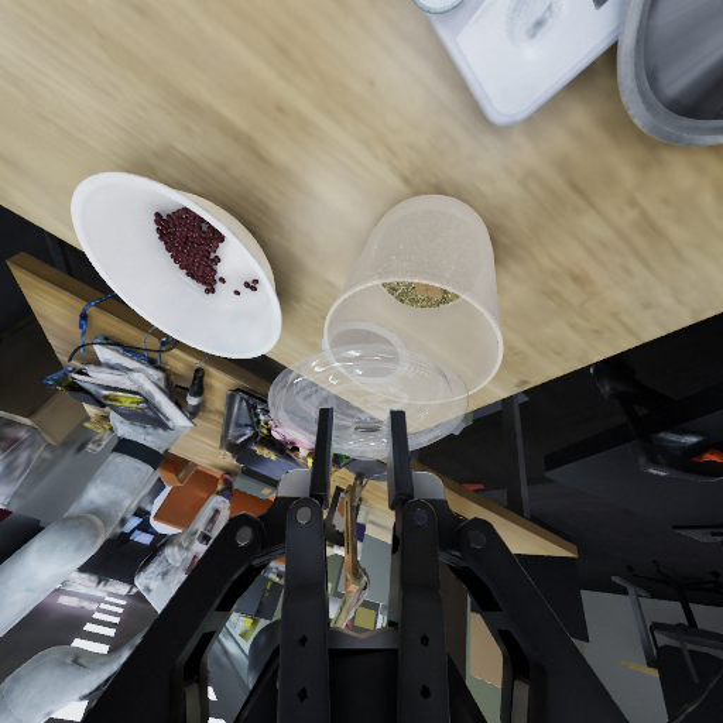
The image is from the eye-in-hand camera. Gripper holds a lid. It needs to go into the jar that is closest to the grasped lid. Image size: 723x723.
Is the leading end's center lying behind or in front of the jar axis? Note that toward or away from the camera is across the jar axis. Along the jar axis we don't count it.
behind
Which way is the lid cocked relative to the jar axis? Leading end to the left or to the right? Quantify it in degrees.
left, 14 degrees
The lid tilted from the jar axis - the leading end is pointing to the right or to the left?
left
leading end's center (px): (367, 393)
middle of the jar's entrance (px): (406, 353)
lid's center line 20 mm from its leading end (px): (368, 430)
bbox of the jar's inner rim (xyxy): [327, 281, 498, 401]
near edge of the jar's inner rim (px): (428, 284)
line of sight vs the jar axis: 48 degrees
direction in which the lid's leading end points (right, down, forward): [0.00, -0.77, 0.64]
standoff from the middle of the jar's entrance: 20.9 mm
